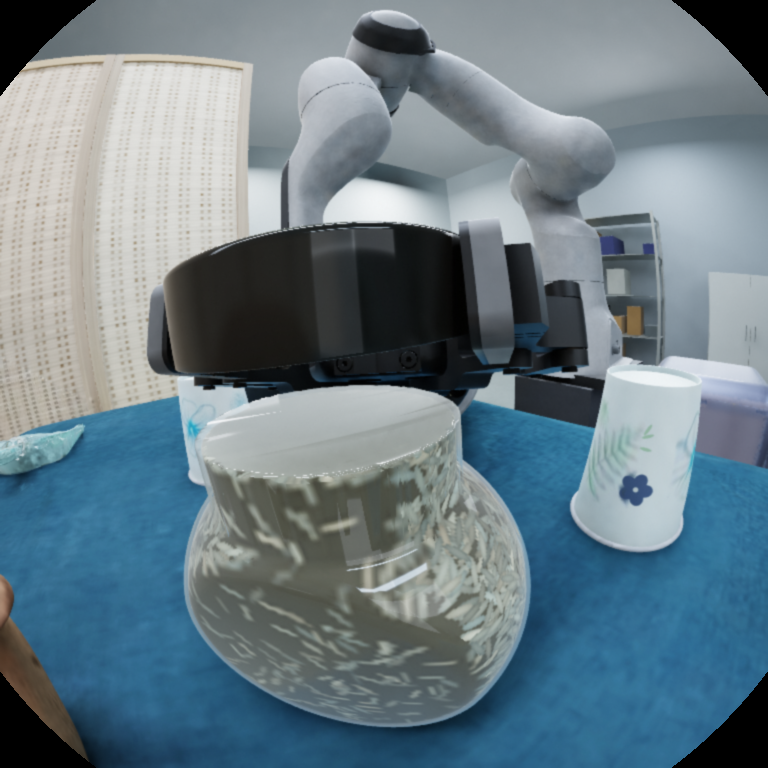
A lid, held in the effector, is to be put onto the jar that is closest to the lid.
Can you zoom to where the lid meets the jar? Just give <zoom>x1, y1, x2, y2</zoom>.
<zoom>190, 140, 640, 590</zoom>
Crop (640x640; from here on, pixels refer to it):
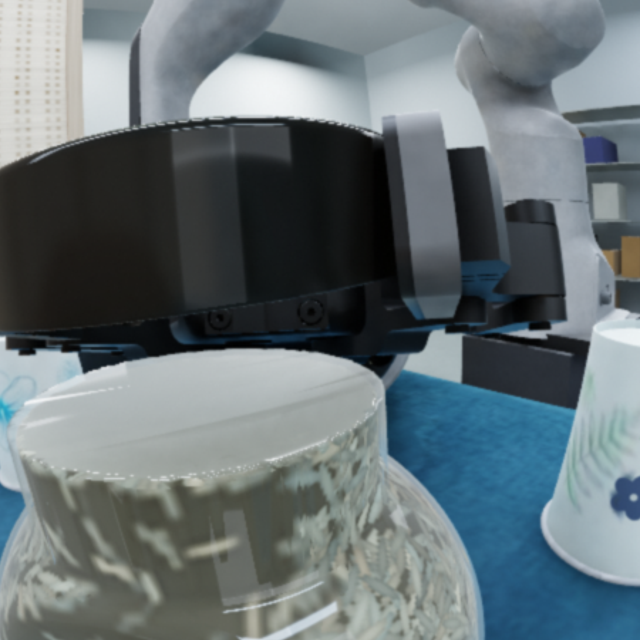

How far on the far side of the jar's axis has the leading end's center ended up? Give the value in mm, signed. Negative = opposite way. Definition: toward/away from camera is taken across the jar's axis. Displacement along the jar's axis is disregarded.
3.8

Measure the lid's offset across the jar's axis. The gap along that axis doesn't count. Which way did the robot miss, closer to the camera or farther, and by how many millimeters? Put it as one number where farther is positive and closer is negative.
+3.8 mm

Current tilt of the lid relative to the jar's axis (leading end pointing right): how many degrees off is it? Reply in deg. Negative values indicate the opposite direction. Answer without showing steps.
2

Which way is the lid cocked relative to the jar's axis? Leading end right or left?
Right

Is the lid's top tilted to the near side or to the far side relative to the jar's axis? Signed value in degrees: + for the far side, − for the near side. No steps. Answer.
0

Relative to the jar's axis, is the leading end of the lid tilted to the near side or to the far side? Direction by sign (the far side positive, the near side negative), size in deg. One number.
0

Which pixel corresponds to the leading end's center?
[191, 284]

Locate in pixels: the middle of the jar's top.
[191, 389]

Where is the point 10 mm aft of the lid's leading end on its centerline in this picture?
[183, 219]

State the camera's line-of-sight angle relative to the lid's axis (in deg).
85

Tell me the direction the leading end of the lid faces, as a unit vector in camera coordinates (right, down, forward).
[0.10, 0.97, 0.23]

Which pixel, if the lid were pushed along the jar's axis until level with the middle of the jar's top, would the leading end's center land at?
[202, 381]
